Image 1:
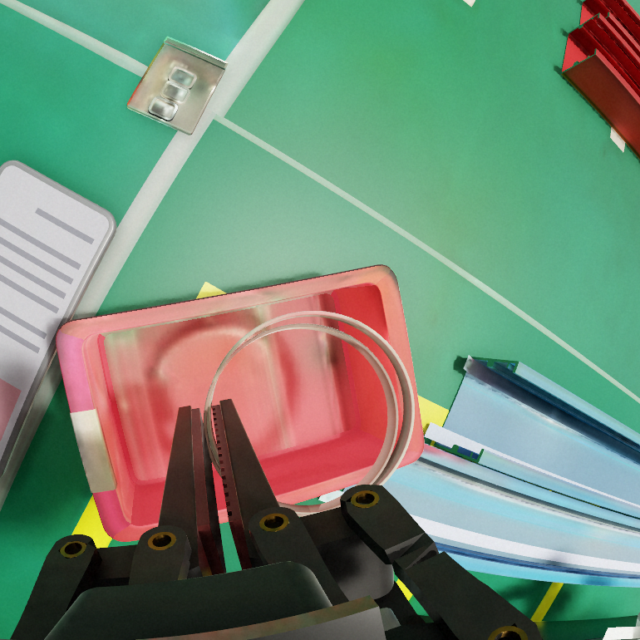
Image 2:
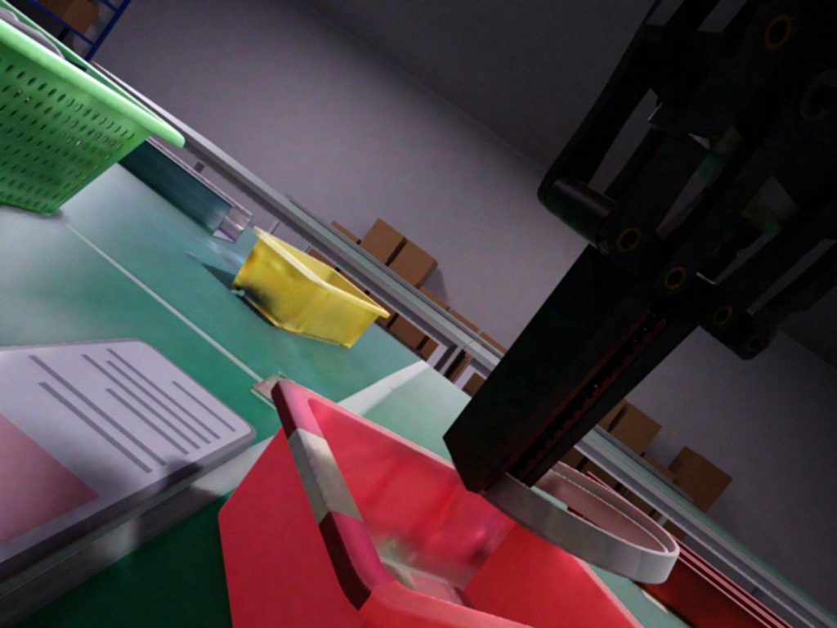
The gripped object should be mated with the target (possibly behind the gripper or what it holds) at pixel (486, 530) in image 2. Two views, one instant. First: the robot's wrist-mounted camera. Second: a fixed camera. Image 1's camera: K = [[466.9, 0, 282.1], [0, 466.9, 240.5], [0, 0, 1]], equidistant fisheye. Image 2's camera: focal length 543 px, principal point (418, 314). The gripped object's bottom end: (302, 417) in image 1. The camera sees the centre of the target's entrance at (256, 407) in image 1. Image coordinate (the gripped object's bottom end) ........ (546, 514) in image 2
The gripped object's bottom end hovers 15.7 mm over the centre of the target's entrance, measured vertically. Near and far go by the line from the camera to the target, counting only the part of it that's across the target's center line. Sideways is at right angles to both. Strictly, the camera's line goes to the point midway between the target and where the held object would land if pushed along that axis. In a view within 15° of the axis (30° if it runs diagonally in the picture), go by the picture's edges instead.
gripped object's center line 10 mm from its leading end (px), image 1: (307, 420)
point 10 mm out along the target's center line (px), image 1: (262, 412)
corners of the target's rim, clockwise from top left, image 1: (78, 335), (378, 279), (407, 452), (127, 528)
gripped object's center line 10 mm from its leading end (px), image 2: (559, 488)
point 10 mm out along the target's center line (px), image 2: (504, 507)
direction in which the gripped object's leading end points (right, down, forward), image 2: [-0.44, 0.90, 0.00]
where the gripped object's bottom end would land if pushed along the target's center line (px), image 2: (519, 550)
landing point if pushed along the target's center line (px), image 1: (291, 409)

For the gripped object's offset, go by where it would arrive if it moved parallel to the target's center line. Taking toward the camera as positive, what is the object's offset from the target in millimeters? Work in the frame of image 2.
-8.5 mm

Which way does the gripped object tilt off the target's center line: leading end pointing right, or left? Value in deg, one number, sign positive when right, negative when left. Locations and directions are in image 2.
11

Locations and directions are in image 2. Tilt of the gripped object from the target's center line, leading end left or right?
right
